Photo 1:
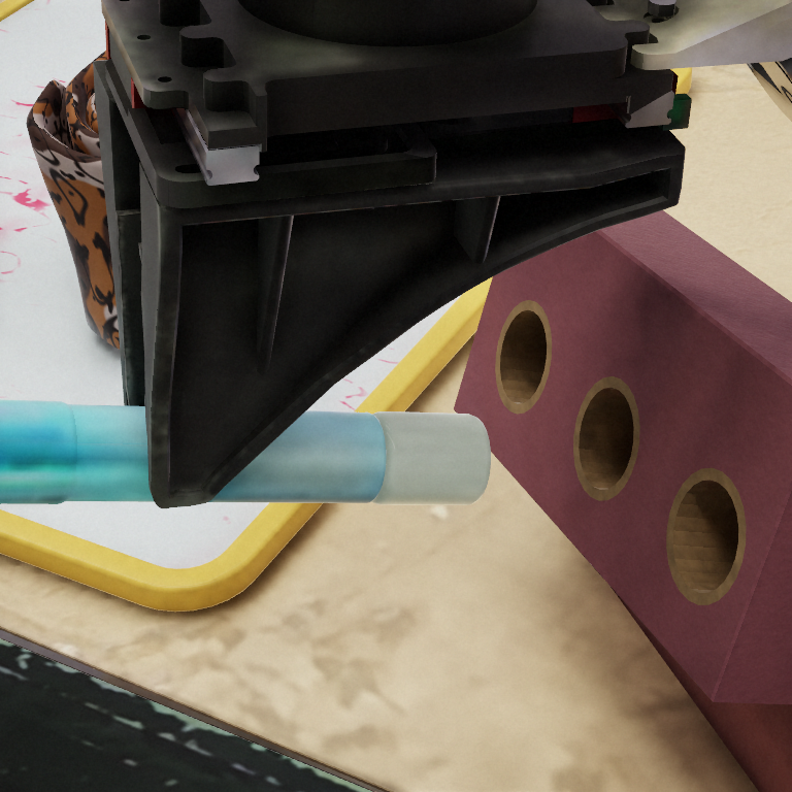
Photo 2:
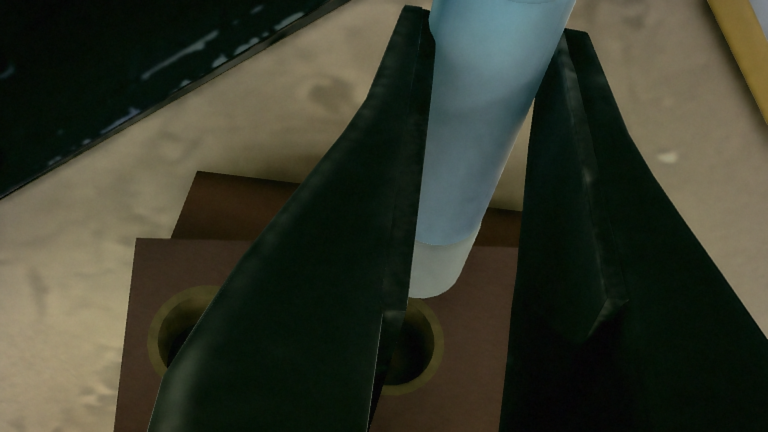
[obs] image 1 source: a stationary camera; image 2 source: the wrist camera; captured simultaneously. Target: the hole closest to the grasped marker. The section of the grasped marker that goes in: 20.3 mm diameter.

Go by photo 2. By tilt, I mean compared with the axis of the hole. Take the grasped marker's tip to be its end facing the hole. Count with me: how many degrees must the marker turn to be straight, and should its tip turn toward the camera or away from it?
4.5 degrees, away from the camera.

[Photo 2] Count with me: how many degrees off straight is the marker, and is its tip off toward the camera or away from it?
4.5 degrees, toward the camera.

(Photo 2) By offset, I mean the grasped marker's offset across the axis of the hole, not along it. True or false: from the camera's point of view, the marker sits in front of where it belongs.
False

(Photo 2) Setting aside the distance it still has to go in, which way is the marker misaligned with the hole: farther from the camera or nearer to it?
Farther

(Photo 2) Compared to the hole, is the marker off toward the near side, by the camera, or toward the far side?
Toward the far side, 10 mm.
